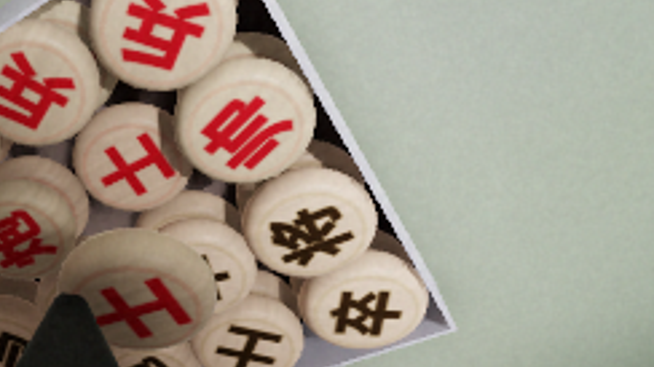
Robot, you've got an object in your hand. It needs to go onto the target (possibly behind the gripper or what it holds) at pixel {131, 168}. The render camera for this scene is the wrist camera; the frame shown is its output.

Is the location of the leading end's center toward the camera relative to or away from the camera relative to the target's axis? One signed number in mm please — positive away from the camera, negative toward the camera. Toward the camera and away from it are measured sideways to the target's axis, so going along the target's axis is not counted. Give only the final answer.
-0.9
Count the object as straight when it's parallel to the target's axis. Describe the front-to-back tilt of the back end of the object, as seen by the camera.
Leaning away from the camera
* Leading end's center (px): (136, 273)
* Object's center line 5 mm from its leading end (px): (135, 296)
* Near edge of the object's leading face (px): (141, 222)
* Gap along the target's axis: 35.1 mm
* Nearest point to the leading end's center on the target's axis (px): (122, 276)
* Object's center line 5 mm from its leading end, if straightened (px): (135, 293)
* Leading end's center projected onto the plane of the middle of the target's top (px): (143, 165)
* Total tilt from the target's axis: 8 deg
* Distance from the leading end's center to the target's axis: 2.6 mm
